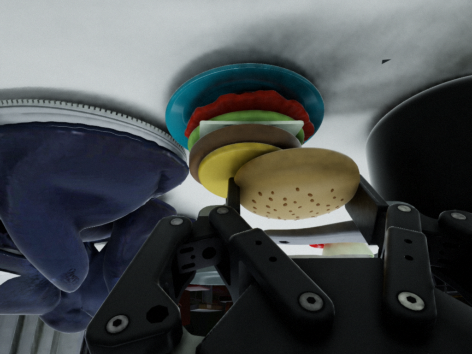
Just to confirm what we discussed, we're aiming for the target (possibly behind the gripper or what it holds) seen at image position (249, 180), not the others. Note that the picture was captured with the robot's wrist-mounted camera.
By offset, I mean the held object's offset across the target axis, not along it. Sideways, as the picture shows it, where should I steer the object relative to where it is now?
Further left

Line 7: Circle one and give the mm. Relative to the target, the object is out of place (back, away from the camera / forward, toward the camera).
Forward, toward the camera, 5 mm

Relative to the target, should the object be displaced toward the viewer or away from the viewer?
Away from the viewer
